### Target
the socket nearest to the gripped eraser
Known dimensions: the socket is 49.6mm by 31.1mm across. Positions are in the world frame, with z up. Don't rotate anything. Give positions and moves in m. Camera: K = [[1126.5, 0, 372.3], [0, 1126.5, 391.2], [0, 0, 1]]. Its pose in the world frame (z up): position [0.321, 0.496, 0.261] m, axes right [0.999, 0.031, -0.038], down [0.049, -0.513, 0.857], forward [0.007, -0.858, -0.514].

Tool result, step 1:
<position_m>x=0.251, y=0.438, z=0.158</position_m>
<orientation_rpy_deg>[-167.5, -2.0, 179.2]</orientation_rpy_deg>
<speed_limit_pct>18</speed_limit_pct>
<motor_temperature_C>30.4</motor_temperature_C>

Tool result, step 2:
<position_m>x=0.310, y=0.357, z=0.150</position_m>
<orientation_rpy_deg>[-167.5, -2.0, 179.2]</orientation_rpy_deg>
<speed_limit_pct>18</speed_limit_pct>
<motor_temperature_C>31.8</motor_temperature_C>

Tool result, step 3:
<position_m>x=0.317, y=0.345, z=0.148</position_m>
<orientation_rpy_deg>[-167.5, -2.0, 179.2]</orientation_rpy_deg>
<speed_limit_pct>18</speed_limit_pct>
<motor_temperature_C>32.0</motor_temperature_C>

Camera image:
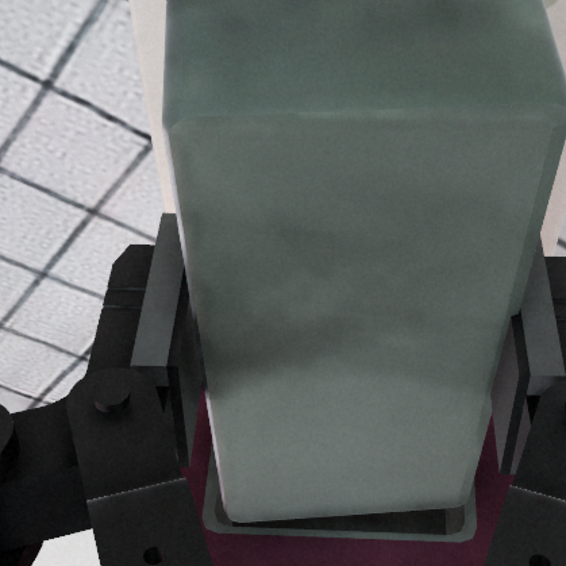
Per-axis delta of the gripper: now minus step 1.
x=0.066, y=-0.093, z=-0.010

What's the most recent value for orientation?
[-167.5, -2.0, 179.2]

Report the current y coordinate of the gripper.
0.345

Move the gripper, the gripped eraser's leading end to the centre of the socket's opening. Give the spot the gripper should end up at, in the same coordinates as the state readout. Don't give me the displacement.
x=0.317, y=0.345, z=0.150
